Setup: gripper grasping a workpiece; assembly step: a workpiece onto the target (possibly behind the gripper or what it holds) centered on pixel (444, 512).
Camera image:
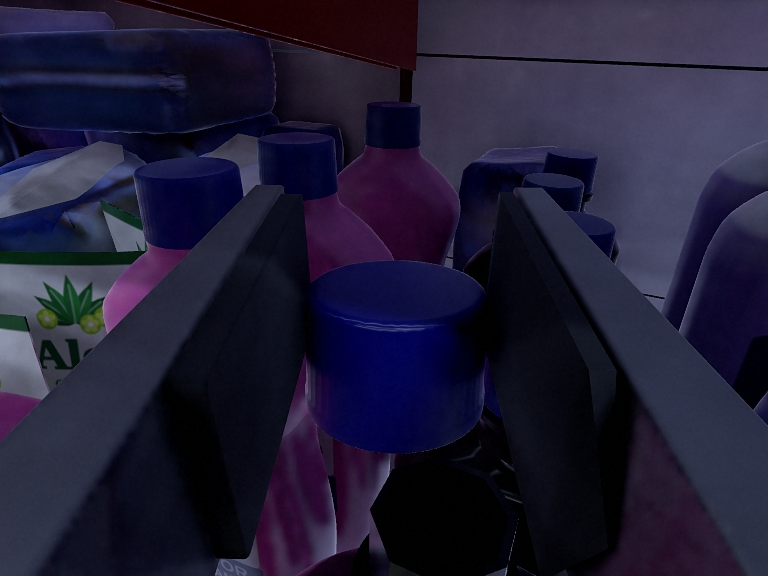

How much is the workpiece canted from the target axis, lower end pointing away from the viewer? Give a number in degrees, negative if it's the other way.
-6
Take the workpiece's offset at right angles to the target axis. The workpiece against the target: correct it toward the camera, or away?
toward the camera
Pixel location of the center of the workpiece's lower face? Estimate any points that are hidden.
x=394, y=395
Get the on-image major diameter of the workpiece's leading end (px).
177 px
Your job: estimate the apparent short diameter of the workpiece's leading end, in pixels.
102 px
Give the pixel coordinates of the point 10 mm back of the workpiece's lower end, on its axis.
x=395, y=340
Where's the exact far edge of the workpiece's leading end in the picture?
x=401, y=352
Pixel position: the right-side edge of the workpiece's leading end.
x=483, y=401
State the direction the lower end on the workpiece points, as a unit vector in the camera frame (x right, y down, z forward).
[-0.01, 0.93, 0.37]
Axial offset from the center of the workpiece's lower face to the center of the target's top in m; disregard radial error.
0.014 m
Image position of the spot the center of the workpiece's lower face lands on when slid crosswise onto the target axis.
x=451, y=446
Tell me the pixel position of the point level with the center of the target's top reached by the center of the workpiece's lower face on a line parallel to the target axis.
x=392, y=457
